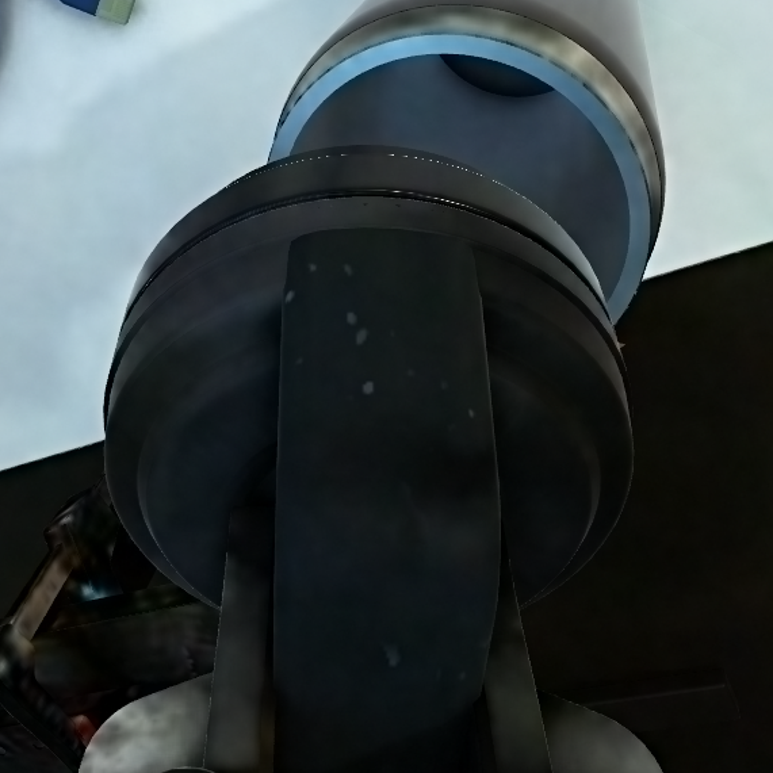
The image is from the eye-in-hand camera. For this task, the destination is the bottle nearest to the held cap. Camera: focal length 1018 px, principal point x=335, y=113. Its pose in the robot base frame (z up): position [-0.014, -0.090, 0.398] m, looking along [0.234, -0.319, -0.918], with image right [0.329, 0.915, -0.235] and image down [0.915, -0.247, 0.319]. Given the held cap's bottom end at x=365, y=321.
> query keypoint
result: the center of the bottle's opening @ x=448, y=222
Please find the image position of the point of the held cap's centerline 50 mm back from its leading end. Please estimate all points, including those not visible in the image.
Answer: x=369, y=594

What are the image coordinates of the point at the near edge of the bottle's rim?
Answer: x=508, y=63

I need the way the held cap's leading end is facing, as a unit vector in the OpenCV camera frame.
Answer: [0.01, -0.50, 0.86]

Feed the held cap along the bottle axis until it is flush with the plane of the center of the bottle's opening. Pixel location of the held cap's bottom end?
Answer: x=406, y=221

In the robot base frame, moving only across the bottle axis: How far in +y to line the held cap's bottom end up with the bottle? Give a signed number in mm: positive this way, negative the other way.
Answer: +8.5

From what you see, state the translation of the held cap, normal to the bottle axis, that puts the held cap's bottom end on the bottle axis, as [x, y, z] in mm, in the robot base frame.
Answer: [2.1, 8.5, 0.0]

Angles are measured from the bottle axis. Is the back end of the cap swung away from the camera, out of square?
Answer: Yes

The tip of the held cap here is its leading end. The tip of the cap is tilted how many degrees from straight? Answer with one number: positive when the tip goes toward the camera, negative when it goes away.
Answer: +7°

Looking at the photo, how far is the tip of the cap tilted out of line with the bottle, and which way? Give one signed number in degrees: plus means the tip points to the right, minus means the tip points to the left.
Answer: -15°

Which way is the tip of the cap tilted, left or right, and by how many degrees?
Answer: Left, 15 degrees

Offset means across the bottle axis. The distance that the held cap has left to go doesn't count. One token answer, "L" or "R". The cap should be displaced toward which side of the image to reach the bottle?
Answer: R

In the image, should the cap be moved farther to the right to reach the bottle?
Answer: Yes

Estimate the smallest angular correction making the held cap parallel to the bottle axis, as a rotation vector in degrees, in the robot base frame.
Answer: [8, -15, 0]

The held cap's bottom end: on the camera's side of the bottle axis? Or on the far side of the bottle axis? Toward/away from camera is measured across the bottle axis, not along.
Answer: far side

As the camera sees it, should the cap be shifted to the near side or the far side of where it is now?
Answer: the near side

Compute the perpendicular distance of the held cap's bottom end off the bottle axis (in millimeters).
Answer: 8.7 mm
